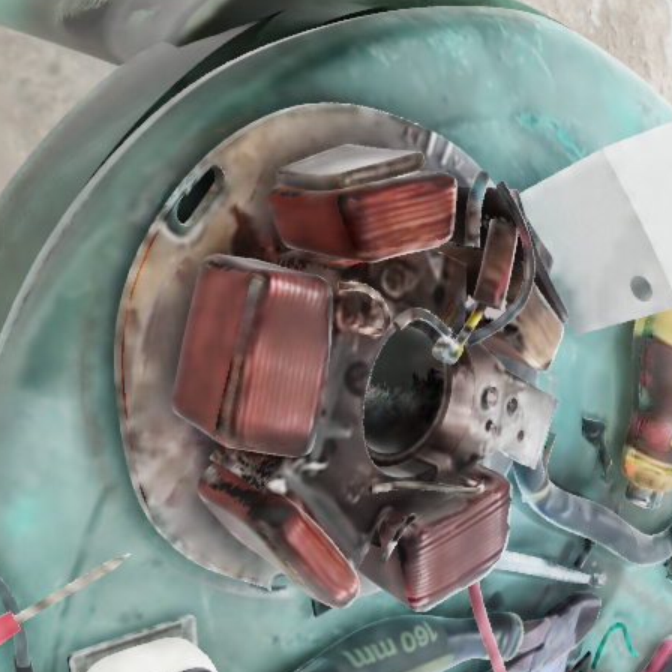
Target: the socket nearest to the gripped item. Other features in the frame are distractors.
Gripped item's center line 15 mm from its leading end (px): (59, 595)
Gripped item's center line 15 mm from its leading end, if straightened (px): (60, 595)
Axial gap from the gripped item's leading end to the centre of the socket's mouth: 146 mm
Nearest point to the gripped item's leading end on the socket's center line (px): (153, 584)
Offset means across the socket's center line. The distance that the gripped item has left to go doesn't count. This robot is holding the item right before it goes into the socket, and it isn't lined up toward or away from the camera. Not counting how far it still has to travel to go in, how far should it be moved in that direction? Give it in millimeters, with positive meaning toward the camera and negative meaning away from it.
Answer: +3 mm
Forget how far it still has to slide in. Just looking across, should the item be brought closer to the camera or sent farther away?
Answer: closer
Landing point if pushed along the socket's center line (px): (619, 269)
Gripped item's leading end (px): (131, 552)
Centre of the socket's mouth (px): (641, 288)
